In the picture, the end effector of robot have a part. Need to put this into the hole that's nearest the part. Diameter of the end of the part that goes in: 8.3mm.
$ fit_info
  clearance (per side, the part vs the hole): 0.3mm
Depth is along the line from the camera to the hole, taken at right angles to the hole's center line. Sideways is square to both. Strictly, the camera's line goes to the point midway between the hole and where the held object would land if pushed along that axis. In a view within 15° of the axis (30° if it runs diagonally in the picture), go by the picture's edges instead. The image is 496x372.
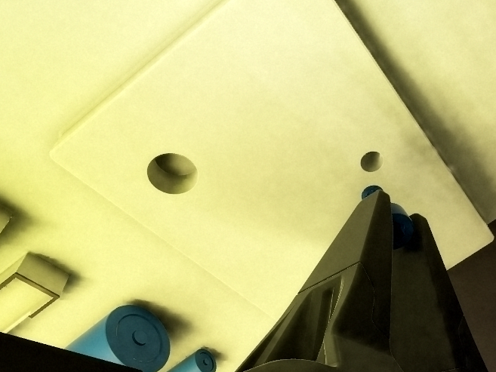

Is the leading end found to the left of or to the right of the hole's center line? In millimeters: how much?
4.9 mm left

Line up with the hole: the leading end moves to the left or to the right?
Right

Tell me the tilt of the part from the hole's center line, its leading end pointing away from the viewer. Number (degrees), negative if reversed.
+7.9

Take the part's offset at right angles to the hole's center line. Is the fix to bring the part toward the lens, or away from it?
Toward the lens, 1.8 mm.

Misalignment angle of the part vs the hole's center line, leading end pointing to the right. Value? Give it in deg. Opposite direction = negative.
-3.8

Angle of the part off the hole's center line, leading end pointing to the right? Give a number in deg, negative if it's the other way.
-3.8
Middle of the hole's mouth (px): (372, 161)
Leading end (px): (372, 195)
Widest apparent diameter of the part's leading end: 23 px
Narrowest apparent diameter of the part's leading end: 20 px
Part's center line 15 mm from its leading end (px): (383, 213)
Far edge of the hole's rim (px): (375, 170)

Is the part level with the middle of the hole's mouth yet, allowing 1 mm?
No
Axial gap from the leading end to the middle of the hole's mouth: 17.7 mm
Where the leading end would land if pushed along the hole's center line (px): (362, 170)
